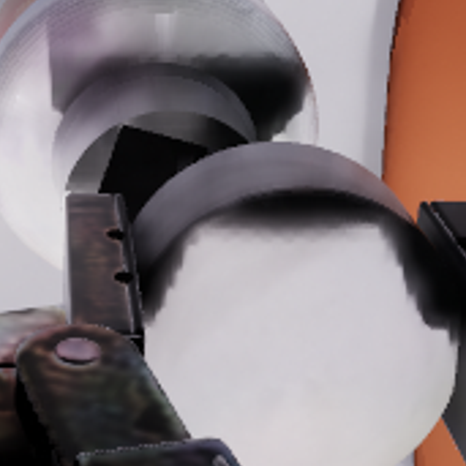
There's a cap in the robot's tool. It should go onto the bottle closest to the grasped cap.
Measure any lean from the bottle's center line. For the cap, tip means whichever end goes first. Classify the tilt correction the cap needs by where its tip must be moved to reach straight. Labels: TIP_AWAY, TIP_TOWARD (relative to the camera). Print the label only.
TIP_TOWARD
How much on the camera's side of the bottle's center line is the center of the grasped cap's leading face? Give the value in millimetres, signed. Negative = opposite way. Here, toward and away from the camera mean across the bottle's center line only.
1.0
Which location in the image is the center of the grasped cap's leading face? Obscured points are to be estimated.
(270, 291)
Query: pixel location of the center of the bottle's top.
(167, 207)
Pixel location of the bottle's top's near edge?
(137, 114)
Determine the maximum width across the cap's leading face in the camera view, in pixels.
315 px
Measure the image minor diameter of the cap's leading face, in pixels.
287 px
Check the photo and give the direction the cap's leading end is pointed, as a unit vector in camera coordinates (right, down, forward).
[-0.04, -0.22, 0.98]
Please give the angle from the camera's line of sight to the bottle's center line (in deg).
29°
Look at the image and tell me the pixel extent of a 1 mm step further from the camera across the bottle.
6.1
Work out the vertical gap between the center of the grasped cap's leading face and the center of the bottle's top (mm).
29.6 mm
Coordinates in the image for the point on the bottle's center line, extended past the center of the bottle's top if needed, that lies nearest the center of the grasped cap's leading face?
(197, 320)
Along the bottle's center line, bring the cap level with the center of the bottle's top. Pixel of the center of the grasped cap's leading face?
(229, 181)
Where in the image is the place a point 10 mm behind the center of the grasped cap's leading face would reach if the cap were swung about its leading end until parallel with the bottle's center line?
(287, 336)
